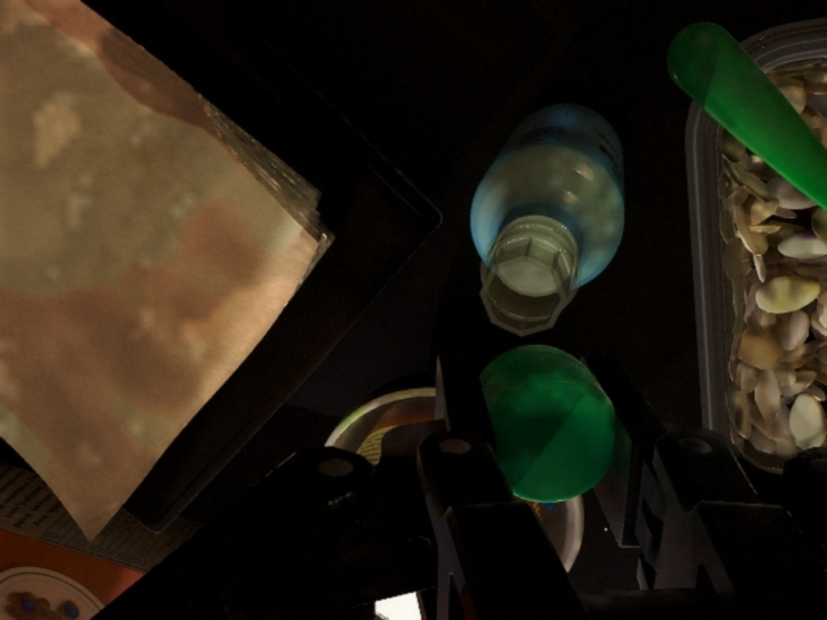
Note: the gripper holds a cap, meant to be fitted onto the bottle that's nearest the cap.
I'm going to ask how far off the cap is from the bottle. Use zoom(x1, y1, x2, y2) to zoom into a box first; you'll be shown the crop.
zoom(350, 180, 730, 560)
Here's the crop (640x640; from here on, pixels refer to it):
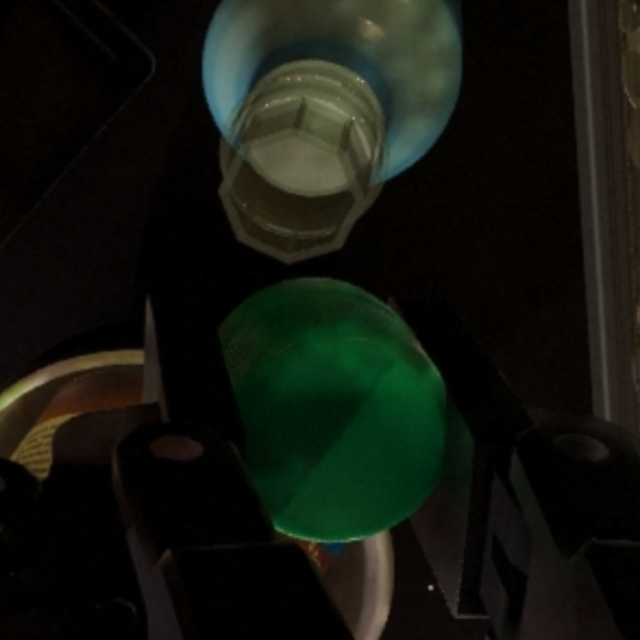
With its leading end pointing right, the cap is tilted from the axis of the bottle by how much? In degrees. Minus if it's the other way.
-13
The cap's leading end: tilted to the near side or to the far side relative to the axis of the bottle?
far side
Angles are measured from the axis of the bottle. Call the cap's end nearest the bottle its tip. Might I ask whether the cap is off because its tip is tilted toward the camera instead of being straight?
No
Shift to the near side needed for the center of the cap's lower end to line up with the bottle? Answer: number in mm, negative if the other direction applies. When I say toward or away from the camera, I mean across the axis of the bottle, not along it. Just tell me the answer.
6.8
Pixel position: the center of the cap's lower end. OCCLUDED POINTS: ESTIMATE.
(307, 378)
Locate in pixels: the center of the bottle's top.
(290, 196)
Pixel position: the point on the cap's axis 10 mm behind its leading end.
(323, 409)
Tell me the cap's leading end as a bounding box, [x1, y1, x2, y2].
[202, 277, 412, 475]
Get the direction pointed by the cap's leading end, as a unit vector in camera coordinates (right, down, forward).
[-0.04, -0.24, 0.97]
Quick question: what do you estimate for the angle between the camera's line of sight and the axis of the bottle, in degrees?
22 degrees
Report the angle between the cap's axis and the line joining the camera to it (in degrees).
23 degrees
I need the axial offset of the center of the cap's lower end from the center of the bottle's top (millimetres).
38.3 mm
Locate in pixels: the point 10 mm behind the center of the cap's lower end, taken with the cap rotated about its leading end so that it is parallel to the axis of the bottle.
(299, 420)
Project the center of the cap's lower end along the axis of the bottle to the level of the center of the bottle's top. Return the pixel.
(333, 252)
